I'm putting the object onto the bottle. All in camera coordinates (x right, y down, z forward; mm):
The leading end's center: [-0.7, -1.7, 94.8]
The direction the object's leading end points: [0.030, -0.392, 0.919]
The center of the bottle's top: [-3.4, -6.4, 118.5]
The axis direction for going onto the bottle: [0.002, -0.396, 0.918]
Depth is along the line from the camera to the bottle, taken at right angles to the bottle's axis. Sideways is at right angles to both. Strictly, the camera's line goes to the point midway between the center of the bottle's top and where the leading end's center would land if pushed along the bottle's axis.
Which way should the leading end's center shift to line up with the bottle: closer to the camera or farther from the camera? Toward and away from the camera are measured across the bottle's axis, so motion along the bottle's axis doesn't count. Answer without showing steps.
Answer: farther
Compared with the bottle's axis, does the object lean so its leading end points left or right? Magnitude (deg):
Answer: 2 degrees right
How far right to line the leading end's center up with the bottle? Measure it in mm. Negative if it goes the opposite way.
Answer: -2
